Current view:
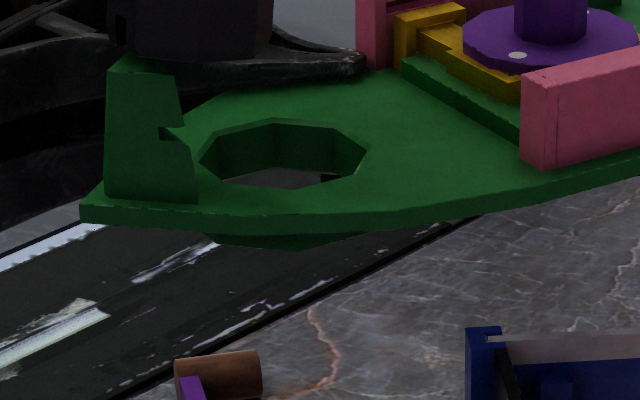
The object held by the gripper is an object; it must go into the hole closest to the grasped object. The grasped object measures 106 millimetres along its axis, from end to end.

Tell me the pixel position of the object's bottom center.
(188, 45)

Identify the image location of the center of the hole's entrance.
(284, 152)

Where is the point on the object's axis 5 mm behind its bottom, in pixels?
(189, 27)

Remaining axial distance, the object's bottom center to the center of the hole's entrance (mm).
39 mm

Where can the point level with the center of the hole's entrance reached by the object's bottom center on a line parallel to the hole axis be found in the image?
(196, 176)

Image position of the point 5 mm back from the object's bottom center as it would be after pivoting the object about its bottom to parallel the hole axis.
(187, 28)

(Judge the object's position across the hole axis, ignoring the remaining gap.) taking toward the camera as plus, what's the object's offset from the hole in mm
+13 mm

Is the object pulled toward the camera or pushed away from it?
pulled

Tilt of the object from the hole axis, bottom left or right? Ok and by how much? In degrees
Left, 6°

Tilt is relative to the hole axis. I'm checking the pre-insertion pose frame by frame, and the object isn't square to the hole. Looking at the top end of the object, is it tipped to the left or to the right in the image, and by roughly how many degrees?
To the right, about 6°

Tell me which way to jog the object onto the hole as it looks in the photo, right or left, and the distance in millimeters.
Right, 25 millimeters

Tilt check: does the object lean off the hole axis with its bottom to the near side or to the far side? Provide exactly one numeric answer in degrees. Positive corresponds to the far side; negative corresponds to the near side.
-9

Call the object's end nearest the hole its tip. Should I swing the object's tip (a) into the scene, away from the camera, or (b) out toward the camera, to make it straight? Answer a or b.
a
